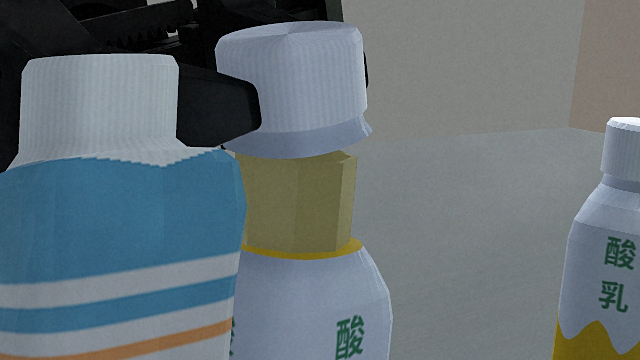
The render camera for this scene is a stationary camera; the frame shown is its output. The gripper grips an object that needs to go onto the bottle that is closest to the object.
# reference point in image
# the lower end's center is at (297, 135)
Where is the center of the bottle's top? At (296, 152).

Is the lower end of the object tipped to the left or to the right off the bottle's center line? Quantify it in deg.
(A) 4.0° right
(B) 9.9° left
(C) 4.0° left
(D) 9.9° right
D

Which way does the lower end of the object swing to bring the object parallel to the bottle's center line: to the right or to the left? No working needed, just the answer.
left

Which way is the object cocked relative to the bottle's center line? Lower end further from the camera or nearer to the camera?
further

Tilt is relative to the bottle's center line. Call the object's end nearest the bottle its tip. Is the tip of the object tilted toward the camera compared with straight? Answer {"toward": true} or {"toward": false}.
{"toward": false}

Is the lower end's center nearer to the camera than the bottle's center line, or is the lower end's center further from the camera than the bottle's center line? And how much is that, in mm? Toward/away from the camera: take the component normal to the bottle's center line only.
0 mm
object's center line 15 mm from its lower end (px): (292, 78)
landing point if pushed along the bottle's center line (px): (296, 152)
